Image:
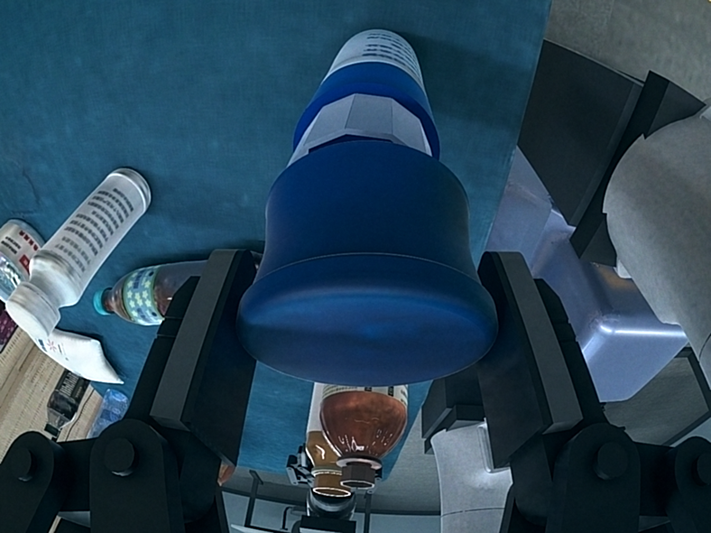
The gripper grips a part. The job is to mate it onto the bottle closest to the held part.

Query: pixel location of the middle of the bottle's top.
(359, 203)
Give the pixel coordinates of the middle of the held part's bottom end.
(367, 221)
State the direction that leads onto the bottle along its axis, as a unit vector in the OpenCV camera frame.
[0.08, -0.68, 0.73]
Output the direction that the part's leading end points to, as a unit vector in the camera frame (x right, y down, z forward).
[0.02, -0.83, 0.56]
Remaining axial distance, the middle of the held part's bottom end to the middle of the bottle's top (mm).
6.8 mm
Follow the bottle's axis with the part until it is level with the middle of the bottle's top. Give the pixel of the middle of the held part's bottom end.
(369, 205)
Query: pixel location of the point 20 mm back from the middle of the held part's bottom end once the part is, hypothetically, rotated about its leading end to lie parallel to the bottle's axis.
(361, 283)
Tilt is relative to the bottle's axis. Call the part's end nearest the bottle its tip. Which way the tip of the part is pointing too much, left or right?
It points too much to the left.
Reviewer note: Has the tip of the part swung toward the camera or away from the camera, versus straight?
The tip has swung 13° toward the camera.
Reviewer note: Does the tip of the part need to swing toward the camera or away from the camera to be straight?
The tip needs to swing 13° away from the camera.
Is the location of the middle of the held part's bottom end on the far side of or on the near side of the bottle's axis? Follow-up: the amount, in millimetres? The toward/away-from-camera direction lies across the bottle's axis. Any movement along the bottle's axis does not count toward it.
0.1 mm to the far side
